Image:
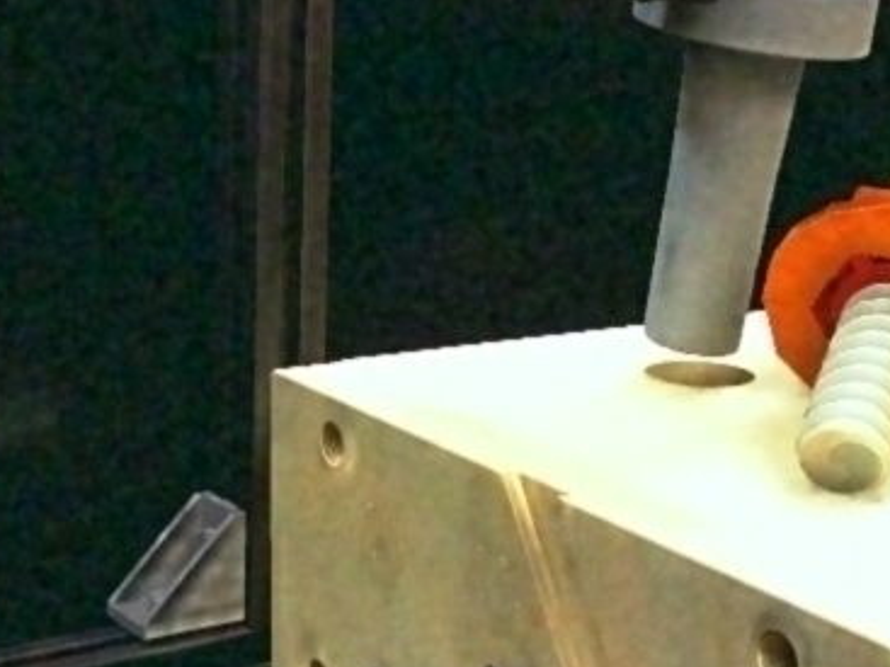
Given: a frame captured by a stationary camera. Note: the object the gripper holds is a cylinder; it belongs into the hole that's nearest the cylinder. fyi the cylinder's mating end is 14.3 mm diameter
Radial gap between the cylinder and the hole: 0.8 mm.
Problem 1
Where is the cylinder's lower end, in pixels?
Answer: (690, 340)

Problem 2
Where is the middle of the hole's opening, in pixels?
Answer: (700, 373)

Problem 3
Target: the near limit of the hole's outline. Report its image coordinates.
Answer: (699, 386)

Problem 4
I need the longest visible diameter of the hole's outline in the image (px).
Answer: 110

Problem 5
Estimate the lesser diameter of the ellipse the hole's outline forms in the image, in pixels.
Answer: 25

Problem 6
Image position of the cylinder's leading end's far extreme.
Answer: (692, 326)

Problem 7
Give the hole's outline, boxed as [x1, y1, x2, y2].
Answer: [645, 360, 755, 386]

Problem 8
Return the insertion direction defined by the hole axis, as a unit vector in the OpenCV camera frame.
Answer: [-0.04, 0.98, 0.20]

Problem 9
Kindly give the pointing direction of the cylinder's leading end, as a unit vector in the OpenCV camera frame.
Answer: [-0.14, 0.95, 0.29]

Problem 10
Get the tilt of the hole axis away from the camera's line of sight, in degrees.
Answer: 76

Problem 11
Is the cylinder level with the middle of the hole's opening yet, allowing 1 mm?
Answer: no

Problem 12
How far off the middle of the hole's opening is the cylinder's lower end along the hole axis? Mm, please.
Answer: 6 mm

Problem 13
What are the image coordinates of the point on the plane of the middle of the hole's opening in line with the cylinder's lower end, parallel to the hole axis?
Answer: (688, 381)

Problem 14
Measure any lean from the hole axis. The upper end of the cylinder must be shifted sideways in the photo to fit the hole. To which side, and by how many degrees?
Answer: Left, 7°

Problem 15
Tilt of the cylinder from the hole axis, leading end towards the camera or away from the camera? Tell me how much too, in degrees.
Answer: 5 deg away

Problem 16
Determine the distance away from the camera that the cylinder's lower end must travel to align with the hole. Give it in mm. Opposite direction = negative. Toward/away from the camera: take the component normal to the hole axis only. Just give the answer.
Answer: 6

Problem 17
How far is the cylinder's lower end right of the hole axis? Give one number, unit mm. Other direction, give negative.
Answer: -2
